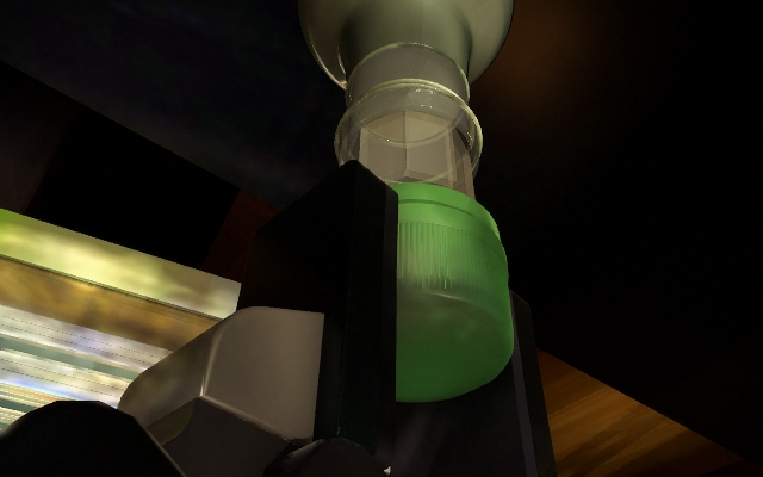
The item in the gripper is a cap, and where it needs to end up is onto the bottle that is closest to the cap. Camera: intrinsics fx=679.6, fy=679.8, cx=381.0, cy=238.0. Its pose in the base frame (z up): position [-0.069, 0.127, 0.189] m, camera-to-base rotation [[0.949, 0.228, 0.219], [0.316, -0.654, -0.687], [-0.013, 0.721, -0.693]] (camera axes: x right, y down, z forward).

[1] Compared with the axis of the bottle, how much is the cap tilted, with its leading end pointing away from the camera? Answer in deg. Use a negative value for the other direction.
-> -1
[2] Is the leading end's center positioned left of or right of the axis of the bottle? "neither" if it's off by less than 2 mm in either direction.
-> neither
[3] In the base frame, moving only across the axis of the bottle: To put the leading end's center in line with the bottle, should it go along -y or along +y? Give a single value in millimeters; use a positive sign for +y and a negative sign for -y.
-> -3
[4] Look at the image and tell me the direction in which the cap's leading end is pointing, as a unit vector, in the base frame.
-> [0.00, 0.02, -1.00]
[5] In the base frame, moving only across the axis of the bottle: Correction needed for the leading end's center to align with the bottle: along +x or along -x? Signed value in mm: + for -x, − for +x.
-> -1
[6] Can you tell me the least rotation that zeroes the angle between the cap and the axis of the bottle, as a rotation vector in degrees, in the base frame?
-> [-1, 0, 0]
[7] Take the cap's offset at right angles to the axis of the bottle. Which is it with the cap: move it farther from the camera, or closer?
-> Move it farther from the camera, 3 mm.
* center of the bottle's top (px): [409, 219]
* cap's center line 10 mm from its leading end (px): [413, 301]
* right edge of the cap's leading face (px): [499, 244]
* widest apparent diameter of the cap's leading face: 174 px
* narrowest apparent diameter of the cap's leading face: 117 px
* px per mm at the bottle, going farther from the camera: 4.6
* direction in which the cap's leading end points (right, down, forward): [0.02, -0.74, 0.68]
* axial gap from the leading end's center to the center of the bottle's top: 8 mm
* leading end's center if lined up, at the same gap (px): [410, 260]
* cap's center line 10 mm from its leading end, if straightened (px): [413, 300]
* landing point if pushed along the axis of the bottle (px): [411, 205]
